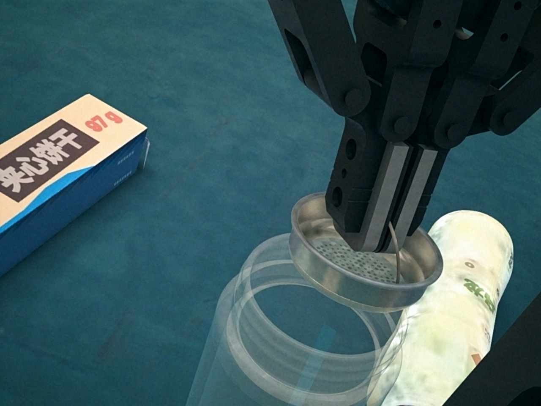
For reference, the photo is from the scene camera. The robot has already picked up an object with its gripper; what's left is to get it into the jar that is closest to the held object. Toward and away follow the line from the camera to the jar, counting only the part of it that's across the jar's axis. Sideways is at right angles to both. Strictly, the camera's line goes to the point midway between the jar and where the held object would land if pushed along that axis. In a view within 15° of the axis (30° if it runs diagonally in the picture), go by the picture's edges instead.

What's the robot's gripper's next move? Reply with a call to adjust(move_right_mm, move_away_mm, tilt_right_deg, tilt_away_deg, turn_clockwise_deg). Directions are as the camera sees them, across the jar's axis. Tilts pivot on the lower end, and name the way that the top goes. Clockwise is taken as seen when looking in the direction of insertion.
adjust(-5.1, -3.5, 1, -9, 0)
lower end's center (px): (352, 272)
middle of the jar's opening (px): (327, 290)
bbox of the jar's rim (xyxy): [250, 236, 403, 353]
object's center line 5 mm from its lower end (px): (357, 260)
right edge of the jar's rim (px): (401, 324)
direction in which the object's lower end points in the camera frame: [-0.29, 0.82, 0.49]
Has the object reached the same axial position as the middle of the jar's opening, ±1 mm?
no
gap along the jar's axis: 8 mm
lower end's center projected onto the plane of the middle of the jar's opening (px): (344, 290)
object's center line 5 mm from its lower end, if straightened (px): (357, 262)
